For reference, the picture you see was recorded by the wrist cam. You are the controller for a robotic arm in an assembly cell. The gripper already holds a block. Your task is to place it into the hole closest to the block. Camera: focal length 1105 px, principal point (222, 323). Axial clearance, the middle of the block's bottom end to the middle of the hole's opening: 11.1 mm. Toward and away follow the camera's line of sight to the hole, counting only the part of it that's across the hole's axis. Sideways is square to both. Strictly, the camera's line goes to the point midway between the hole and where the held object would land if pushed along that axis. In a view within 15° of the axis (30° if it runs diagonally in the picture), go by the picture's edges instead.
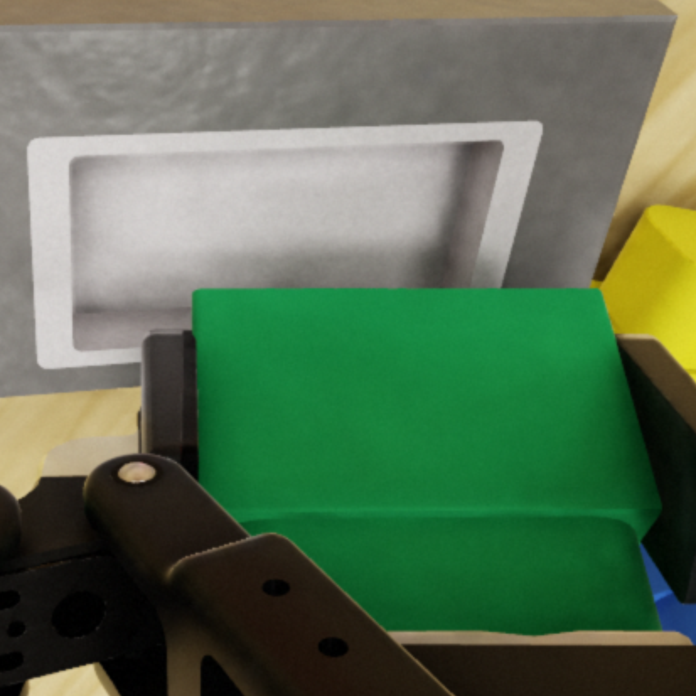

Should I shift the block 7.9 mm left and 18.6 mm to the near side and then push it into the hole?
Not yet. Tilt the block's back end 15° right and 10° to the near side, pivoting on its leading end. Turn it 4° clockwise, as seen from its back end. Then make that move, and guide it straight in.
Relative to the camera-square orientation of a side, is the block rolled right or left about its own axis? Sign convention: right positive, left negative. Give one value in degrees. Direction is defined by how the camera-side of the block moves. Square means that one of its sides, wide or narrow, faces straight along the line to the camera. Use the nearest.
13
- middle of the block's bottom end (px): (384, 347)
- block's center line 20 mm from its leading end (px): (399, 454)
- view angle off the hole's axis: 37°
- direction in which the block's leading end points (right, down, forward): [-0.02, -0.80, 0.60]
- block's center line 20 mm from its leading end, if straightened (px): (425, 431)
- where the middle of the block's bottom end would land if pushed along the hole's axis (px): (364, 307)
